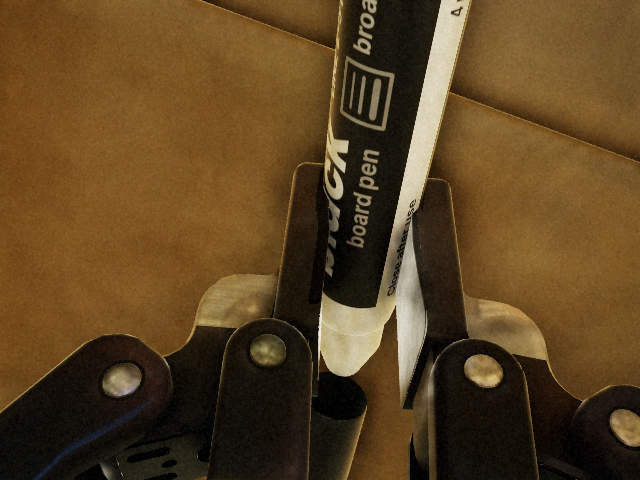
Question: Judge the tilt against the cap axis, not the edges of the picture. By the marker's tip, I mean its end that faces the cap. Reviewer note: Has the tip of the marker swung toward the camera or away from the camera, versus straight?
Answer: The tip has swung 14° away from the camera.

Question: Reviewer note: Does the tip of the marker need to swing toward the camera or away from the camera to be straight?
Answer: The tip needs to swing 14° toward the camera.

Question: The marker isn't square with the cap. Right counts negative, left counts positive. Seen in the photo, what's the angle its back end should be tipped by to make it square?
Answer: -6°

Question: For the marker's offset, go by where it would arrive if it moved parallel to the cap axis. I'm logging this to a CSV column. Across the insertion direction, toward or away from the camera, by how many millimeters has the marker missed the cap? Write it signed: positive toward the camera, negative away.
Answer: -4.5
